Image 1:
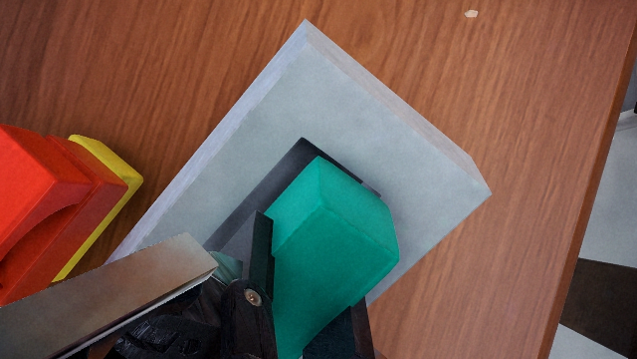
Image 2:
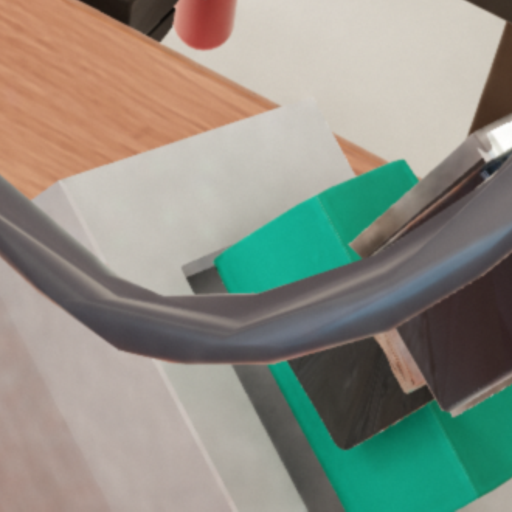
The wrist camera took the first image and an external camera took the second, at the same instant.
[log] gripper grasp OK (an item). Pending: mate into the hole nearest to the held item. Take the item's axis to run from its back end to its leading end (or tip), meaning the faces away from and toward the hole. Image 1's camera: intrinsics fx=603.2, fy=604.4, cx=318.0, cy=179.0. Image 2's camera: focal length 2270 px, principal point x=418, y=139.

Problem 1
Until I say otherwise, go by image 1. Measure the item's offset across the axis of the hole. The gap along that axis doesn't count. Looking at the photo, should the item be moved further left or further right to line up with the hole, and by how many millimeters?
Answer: Further left, 5 mm
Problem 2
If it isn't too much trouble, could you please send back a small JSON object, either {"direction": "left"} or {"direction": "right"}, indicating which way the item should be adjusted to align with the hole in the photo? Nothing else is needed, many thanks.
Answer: {"direction": "left"}
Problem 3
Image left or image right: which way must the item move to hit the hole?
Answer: Image left
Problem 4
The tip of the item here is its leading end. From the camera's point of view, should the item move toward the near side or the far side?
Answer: Toward the near side.
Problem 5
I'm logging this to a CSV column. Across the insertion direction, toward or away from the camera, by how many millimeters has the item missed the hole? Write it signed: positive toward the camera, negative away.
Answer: -3
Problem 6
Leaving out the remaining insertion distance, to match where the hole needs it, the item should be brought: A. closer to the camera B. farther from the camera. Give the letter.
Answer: A
